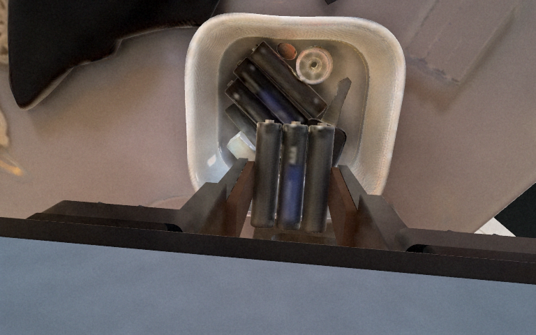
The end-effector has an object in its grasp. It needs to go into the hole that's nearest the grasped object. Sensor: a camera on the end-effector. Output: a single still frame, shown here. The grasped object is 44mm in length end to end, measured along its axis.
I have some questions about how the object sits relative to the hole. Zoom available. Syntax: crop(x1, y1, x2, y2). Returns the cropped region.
crop(160, 65, 430, 335)
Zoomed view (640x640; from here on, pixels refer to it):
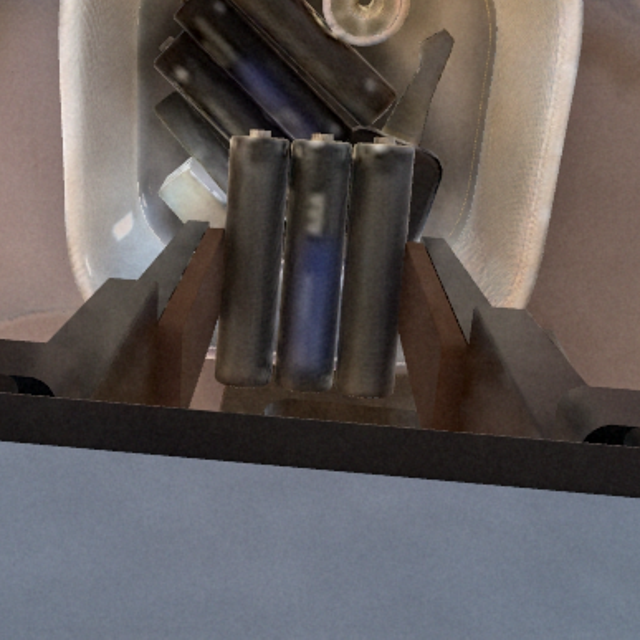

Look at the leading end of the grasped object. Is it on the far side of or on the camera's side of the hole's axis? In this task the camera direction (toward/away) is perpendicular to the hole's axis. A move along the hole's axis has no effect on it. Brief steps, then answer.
Leading end at (302, 386), hole at (351, 419)
Gap along the axis ≈ 11.4 mm
Pushed straight in, it lands at (298, 441)
Its miss has a component of 27.5 px towards the camera
Scale that way ≈ 3.07 px/mm
Offset = 27.5 / 3.07 = 9.0 mm
Final answer: camera's side

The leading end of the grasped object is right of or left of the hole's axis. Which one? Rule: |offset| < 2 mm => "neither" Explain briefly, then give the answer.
Leading end at (302, 386), hole at (351, 419)
Gap along the axis ≈ 11.4 mm
Pushed straight in, it lands at (298, 441)
Its miss has a component of 50.2 px left
Scale that way ≈ 5.41 px/mm
Offset = 50.2 / 5.41 = 9.3 mm
Final answer: left

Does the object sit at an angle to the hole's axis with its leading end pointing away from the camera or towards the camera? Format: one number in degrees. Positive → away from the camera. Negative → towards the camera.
-14

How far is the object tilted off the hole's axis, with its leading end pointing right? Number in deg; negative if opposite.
1

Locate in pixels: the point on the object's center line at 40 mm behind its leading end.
(320, 159)

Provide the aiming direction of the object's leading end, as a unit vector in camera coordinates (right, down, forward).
[-0.07, 0.99, 0.13]

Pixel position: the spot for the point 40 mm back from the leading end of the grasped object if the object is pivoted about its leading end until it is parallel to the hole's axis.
(320, 168)
